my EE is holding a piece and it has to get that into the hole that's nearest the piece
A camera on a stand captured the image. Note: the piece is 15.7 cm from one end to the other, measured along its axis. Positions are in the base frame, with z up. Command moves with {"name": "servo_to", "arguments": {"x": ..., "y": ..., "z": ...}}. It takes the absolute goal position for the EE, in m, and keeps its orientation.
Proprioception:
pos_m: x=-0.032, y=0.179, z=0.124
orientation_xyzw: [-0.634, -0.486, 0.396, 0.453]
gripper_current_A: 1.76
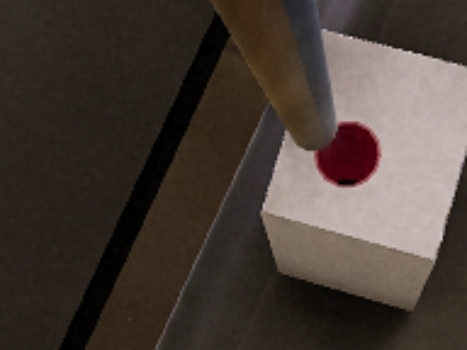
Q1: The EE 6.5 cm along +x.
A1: {"name": "servo_to", "arguments": {"x": 0.033, "y": 0.179, "z": 0.124}}
